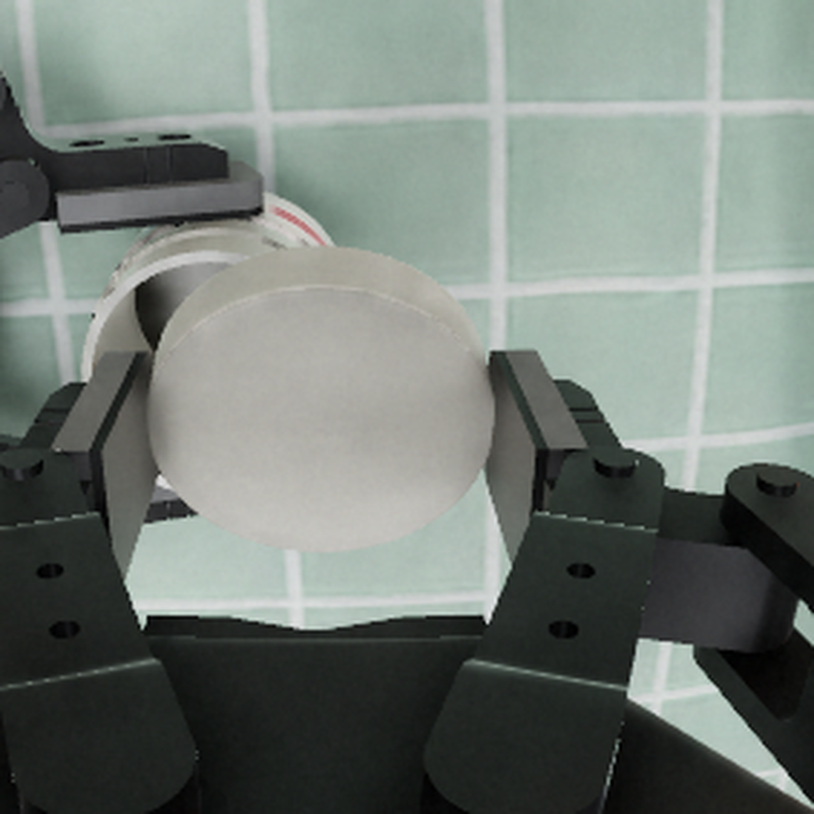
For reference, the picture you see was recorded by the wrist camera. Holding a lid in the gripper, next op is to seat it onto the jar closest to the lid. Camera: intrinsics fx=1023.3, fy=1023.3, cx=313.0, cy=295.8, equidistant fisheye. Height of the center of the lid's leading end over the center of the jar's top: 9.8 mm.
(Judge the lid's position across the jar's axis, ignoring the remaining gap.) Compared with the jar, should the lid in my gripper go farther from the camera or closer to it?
It should go farther from the camera.

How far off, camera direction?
5 mm too close to the camera.

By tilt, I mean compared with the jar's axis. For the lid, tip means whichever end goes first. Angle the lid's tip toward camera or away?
away

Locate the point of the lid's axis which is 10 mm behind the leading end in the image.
(320, 429)

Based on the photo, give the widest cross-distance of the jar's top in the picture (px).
269 px

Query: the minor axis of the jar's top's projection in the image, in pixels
244 px

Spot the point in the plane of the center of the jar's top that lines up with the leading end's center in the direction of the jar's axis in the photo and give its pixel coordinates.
(320, 365)

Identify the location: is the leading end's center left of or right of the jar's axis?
Right

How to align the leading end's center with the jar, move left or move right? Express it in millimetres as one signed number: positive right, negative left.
-17

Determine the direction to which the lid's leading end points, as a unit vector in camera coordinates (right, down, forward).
[0.01, -0.55, 0.83]

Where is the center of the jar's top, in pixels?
(214, 381)

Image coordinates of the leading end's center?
(320, 388)
